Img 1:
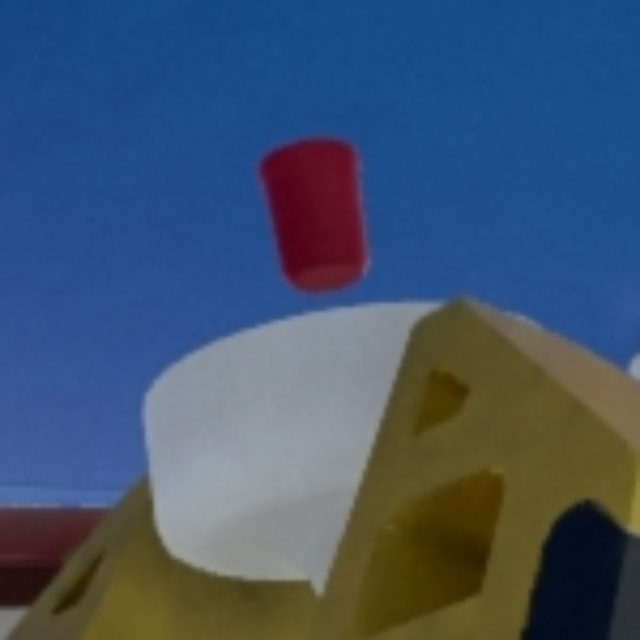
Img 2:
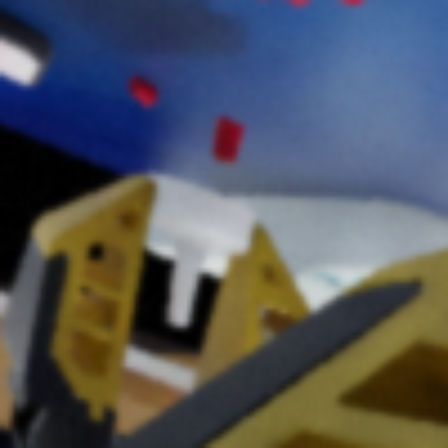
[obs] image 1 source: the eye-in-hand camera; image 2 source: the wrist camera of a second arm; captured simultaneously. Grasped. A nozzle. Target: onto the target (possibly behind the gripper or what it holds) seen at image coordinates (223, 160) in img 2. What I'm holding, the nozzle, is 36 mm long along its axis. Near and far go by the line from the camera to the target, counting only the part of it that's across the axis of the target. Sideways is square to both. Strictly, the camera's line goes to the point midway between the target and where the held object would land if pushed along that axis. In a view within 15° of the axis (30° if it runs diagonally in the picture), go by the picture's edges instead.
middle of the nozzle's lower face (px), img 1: (350, 385)
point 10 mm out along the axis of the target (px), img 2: (216, 196)
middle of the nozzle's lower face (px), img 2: (201, 194)
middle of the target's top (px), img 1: (327, 279)
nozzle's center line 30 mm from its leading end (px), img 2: (181, 303)
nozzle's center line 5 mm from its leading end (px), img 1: (359, 446)
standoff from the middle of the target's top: 10.7 mm

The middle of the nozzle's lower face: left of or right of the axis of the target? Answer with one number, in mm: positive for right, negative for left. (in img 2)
-4.1
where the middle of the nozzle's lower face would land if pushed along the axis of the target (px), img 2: (209, 156)
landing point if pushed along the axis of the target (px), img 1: (329, 257)
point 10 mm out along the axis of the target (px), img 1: (346, 395)

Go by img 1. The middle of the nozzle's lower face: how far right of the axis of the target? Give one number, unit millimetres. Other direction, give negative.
0.4

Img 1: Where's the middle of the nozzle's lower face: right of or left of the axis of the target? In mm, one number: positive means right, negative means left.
0.4

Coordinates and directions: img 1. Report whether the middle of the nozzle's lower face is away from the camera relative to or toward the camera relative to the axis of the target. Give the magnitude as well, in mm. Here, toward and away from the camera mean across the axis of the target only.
toward, 4.5 mm

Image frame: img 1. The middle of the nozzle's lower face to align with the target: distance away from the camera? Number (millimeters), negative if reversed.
4.5
